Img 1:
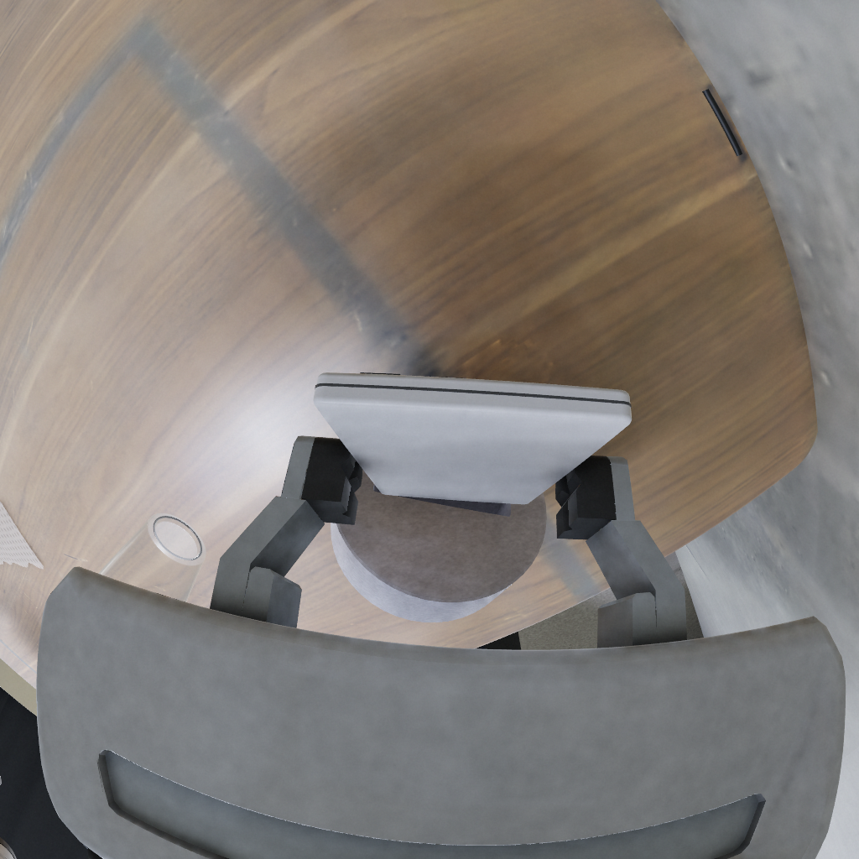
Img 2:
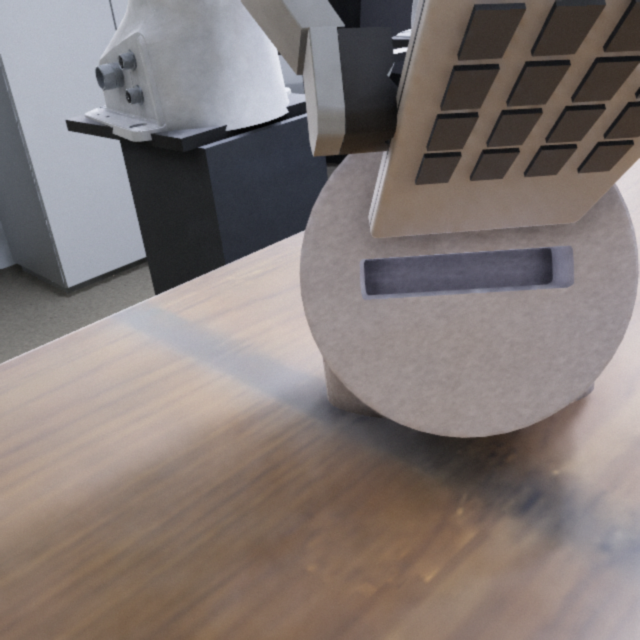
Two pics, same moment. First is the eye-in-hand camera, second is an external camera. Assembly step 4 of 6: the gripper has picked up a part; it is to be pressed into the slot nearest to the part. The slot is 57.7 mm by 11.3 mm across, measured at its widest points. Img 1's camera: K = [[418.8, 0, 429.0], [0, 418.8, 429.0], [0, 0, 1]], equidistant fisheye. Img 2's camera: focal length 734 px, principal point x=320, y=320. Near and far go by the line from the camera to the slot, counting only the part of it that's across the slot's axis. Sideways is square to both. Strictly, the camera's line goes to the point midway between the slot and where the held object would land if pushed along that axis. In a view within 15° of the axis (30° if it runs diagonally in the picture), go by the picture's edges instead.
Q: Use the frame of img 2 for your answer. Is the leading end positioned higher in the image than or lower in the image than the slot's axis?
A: Higher
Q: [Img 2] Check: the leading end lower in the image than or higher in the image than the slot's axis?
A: Higher
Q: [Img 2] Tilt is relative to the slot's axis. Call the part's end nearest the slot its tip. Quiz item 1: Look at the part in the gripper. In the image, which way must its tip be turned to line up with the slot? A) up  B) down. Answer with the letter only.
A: A
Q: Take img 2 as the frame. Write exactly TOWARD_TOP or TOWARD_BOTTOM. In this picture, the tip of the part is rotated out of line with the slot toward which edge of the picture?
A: TOWARD_BOTTOM
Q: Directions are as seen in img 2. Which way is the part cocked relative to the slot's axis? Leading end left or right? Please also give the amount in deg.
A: 8 deg left
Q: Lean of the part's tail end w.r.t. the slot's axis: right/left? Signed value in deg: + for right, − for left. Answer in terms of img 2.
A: 8
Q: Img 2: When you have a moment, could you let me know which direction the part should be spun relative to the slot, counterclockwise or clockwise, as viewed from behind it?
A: Clockwise
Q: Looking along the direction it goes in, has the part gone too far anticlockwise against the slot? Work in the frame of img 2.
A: Yes
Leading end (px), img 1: x=454, y=492
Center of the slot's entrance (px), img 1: x=444, y=493
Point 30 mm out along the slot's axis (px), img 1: x=464, y=450
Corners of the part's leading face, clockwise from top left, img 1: x=383, y=478, x=525, y=489, x=524, y=505, x=381, y=494
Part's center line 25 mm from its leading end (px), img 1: x=458, y=475
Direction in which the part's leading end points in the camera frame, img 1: [0.00, 0.34, 0.94]
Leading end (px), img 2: x=474, y=221
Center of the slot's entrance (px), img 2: x=465, y=273
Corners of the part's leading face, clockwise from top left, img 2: x=370, y=219, x=572, y=202, x=577, y=223, x=373, y=241
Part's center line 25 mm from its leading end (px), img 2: x=502, y=173
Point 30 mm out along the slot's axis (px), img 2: x=477, y=275
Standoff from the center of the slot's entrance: 22.0 mm
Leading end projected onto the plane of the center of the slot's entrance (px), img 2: x=465, y=225
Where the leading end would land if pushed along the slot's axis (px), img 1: x=440, y=520
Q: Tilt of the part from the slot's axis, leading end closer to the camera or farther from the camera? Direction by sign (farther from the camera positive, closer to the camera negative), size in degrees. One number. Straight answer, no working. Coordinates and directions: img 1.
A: 22
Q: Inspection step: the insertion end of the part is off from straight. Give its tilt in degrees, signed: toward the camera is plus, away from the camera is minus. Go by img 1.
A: -22°
